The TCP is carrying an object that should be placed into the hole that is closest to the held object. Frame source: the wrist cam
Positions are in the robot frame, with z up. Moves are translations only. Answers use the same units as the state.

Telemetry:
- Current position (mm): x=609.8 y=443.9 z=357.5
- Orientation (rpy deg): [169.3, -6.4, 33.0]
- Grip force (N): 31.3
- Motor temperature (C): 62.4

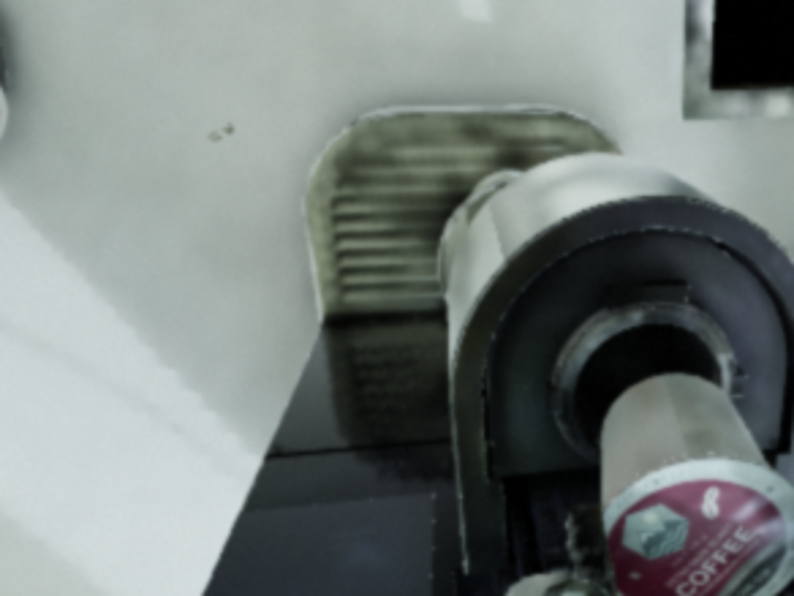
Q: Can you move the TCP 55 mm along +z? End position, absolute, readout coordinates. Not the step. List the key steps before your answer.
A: Now at x=609.8 y=443.9 z=357.5
Move by x=0.0 y=0.0 z=55.0
x: 609.8 + 0.0 = 609.8
y: 443.9 + 0.0 = 443.9
z: 357.5 + 55.0 = 412.5
Final answer: x=609.8 y=443.9 z=412.5
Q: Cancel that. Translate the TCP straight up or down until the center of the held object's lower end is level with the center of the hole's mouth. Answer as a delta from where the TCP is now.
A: x=0.0 y=0.0 z=-22.7
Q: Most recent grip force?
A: 31.3 N
